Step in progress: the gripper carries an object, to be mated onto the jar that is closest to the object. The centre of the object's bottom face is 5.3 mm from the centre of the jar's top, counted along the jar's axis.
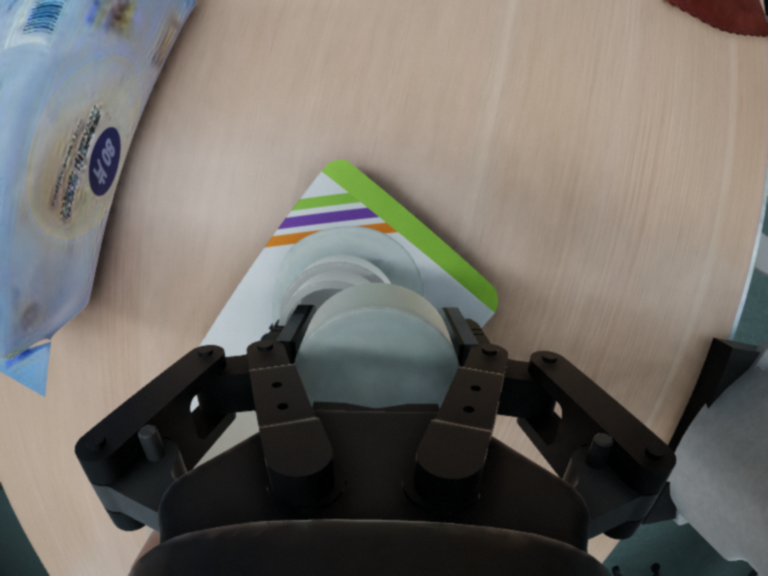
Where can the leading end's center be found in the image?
(377, 351)
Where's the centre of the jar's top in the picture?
(333, 337)
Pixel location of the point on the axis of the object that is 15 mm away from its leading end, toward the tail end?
(376, 373)
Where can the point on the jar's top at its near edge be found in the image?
(342, 280)
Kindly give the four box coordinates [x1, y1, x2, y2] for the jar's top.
[276, 281, 392, 388]
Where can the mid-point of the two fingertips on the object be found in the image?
(377, 330)
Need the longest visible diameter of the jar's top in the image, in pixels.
116
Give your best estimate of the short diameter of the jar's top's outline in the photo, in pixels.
106
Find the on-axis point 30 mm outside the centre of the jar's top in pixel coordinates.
(322, 372)
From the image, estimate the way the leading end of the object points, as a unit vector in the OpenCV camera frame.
[-0.01, -0.32, 0.95]
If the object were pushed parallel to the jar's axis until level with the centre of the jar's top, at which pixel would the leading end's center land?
(377, 346)
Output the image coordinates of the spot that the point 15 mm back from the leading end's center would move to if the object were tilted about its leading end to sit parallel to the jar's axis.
(376, 369)
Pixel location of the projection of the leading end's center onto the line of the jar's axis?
(332, 342)
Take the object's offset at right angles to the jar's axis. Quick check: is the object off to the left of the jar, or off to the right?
It's off to the right.
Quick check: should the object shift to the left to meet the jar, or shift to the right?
It should shift to the left.
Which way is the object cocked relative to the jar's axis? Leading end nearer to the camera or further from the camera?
nearer
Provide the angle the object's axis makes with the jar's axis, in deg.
5
